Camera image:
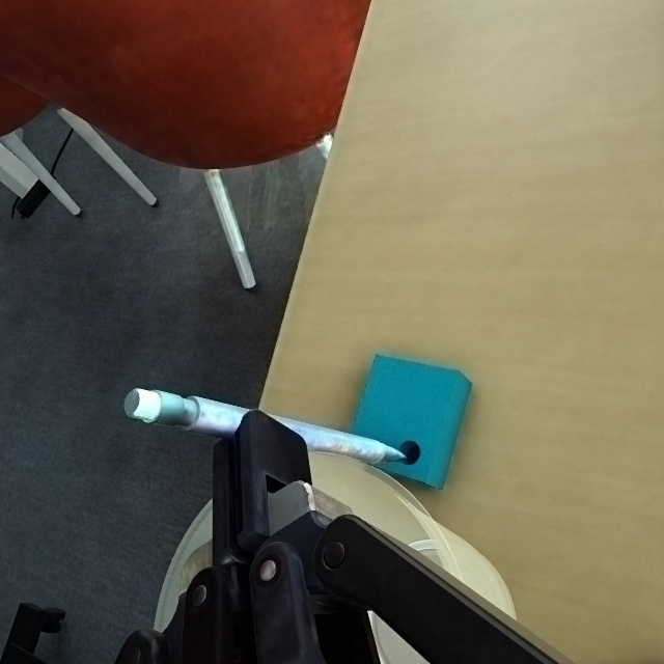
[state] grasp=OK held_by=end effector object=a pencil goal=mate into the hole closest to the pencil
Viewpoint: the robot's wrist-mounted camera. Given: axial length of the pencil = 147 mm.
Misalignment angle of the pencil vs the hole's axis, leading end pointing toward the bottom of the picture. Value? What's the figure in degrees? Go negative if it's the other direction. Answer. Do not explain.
-5

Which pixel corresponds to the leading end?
[406, 458]

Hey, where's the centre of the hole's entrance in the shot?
[408, 452]

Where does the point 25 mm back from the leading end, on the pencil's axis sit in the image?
[380, 452]

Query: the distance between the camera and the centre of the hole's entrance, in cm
25.4 cm

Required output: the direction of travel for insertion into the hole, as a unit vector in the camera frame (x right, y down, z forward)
[0.48, 0.36, 0.80]

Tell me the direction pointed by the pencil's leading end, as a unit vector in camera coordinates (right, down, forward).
[0.52, 0.28, 0.81]

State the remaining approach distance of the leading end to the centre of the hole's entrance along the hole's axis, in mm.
1 mm

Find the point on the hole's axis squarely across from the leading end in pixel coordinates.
[407, 452]

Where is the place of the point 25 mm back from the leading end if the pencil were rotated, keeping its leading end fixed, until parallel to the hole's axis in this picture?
[382, 447]

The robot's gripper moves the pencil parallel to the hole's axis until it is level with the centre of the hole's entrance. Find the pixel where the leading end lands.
[407, 459]
